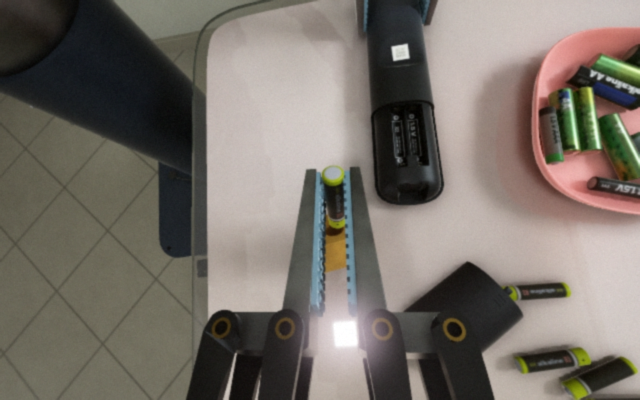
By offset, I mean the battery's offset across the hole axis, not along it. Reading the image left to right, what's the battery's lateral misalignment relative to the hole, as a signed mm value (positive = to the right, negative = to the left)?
+3.0 mm
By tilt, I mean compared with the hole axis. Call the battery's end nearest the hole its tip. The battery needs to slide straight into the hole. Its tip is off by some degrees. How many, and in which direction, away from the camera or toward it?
10.7 degrees, away from the camera.
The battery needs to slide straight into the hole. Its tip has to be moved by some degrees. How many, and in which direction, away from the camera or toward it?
10.7 degrees, toward the camera.
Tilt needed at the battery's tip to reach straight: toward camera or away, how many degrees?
Toward, 10.7°
